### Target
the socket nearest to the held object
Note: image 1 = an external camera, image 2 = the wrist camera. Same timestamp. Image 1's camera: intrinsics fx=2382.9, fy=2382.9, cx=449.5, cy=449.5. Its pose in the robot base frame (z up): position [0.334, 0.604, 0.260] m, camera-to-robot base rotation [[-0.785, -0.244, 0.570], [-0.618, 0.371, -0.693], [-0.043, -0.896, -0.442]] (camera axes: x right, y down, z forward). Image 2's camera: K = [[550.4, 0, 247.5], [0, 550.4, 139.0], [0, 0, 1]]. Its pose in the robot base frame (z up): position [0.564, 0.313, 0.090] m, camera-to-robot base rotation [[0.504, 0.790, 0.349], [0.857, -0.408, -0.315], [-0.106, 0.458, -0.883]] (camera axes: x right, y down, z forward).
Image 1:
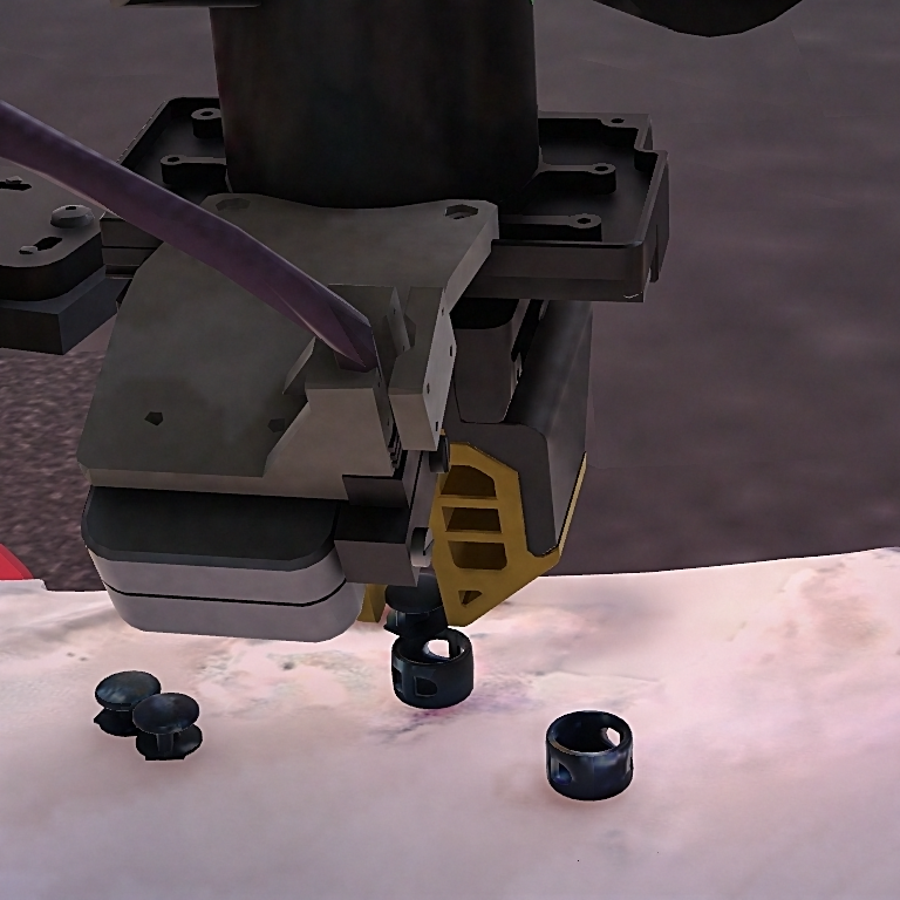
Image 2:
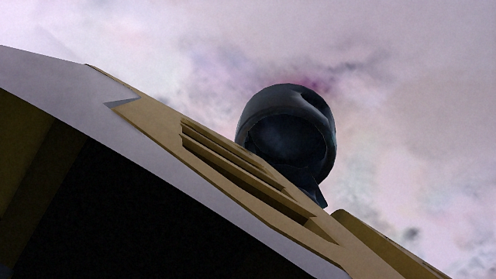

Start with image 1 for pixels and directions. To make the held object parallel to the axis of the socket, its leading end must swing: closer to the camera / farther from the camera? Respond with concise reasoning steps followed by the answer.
If it were straight, the held object would be seen about 60° from end-on
It's seen about 56° from end-on
Its back end leans 60 - 56 = 4° closer to the camera, so its leading end points farther from the camera
Answer: Closer
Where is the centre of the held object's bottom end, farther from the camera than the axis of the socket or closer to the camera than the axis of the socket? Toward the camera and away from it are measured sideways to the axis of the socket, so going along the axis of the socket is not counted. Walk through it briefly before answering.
Image 1: leading end at (418, 621), socket at (431, 645)
Image 2: leading end at (280, 200), socket at (284, 153)
Let g be the gap along the axis, d the offset away from image 1's camera, and s the offset to the right in image 1
s ≈ -2.3 mm
In image 1 it looks 5.1 mm out along the axis: 0.86 g + 0.51 d = 5.1
In image 2 it looks 7.5 mm out along the axis: 0.48 g + 0.84 d - 0.24 s = 7.5
Solving: g = 1.6 mm, d = 7.4 mm
Answer: Farther
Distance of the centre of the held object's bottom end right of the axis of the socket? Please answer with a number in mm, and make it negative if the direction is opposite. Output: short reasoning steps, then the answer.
Leading end at (418, 621), socket at (431, 645)
Gap along the axis ≈ 1.5 mm
Pushed straight in, it lands at (419, 627)
Its miss has a component of 11.4 px left
Scale that way ≈ 4.96 px/mm
Offset = 11.4 / 4.96 = 2.3 mm
Answer: -2.3
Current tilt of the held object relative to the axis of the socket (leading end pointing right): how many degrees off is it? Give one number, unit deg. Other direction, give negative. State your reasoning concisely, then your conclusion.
Leading end at (418, 621)
10 mm back along its center line: (415, 579)
If it were straight, that would be at (416, 578)
The difference has a component of 1.0 px left
At about 4.98 px/mm, that's 1.0 / 4.98 = 0.2 mm
Its back end leans asin(0.2 / 10) = 1° that way, so its leading end points right
Answer: 1
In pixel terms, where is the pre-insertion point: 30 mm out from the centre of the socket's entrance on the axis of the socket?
(424, 513)
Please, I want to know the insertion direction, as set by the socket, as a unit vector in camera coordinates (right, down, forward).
[0.04, 0.90, 0.44]
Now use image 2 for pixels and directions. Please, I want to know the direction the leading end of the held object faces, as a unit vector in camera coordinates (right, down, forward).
[0.07, -0.41, 0.91]
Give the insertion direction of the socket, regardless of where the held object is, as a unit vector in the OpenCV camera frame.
[0.11, -0.46, 0.88]
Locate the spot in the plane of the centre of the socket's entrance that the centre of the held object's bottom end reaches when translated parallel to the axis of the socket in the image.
(281, 195)
